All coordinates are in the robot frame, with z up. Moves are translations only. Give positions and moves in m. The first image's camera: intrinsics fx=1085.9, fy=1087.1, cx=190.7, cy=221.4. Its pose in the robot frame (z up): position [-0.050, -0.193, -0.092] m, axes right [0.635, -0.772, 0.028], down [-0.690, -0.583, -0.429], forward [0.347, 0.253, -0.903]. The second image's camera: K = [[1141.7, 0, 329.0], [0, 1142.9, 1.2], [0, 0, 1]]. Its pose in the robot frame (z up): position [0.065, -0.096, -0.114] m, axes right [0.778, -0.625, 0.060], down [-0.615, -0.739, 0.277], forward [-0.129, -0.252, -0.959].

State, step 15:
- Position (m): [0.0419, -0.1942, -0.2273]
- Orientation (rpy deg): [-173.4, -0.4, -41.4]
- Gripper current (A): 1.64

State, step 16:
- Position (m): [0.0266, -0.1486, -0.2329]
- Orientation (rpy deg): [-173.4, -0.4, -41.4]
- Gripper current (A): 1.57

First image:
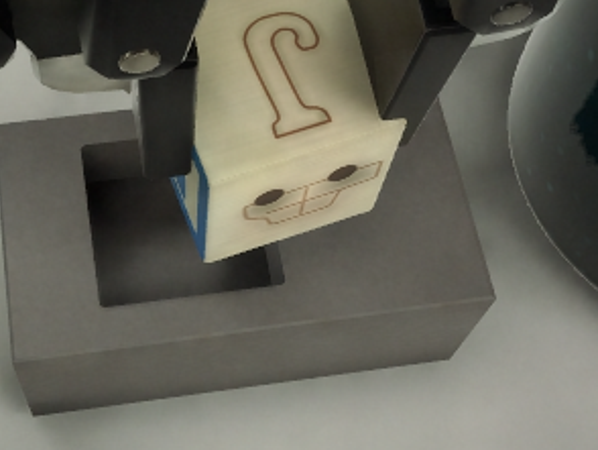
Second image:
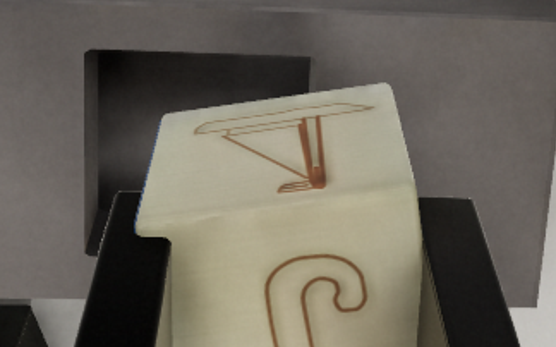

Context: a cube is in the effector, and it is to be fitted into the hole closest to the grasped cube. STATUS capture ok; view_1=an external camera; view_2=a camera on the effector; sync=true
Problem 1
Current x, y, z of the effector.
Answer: [0.0266, -0.1486, -0.2329]

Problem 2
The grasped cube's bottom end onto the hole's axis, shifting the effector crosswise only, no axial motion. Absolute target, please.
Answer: [0.0164, -0.1407, -0.2329]

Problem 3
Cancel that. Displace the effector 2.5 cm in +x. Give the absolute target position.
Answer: [0.0516, -0.1486, -0.2329]
